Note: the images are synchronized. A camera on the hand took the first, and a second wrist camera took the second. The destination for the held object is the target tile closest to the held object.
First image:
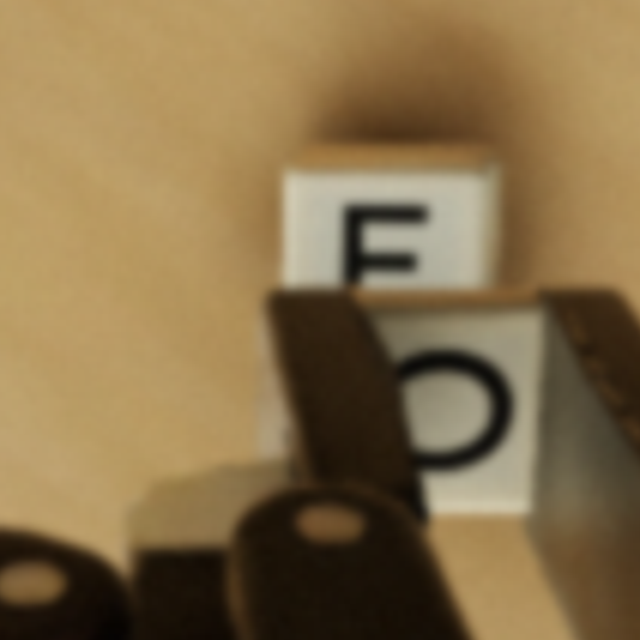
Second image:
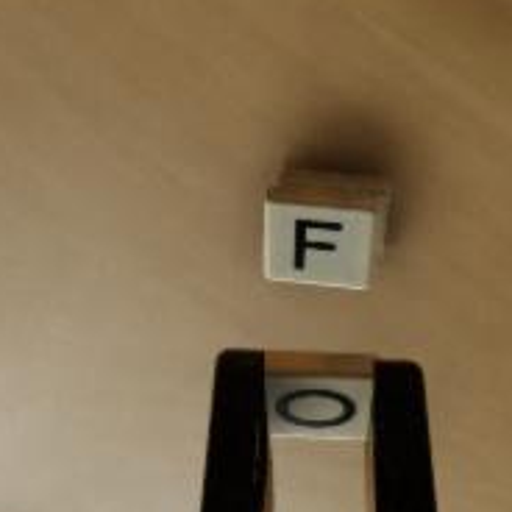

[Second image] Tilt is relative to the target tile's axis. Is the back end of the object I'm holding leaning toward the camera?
No.
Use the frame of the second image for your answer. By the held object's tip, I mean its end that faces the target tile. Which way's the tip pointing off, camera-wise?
Toward the camera.
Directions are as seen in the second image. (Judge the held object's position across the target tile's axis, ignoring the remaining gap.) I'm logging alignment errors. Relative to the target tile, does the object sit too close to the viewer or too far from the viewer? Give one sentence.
It sits too far from the viewer.
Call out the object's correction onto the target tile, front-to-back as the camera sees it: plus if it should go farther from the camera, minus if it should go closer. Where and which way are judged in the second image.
-4.9 mm
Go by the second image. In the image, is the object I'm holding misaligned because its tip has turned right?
No
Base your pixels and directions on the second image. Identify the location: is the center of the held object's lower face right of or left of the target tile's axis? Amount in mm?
Right, 2.2 mm
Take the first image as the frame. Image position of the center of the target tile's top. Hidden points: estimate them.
(385, 264)
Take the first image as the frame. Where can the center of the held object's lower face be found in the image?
(431, 390)
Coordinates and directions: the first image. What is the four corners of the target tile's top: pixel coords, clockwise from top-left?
(285, 162), (492, 164), (485, 364), (281, 360)
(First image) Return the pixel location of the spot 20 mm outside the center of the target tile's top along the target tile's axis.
(404, 317)
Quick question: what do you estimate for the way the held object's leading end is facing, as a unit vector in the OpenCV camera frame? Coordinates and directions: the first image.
[-0.02, -0.33, 0.94]
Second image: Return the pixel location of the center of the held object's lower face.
(316, 383)
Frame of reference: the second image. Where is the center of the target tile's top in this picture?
(318, 246)
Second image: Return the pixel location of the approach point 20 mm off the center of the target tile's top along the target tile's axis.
(306, 336)
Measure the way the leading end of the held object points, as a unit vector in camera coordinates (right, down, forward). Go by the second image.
[0.06, -0.67, 0.74]
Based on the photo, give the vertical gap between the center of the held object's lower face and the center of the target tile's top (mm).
24.3 mm
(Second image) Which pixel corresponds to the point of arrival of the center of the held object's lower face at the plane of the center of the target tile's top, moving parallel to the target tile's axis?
(328, 269)
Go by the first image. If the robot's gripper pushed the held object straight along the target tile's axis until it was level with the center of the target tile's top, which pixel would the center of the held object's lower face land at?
(406, 317)
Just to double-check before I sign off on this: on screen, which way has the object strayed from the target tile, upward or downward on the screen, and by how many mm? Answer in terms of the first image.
Downward, 5.0 mm
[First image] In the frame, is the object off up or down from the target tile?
down
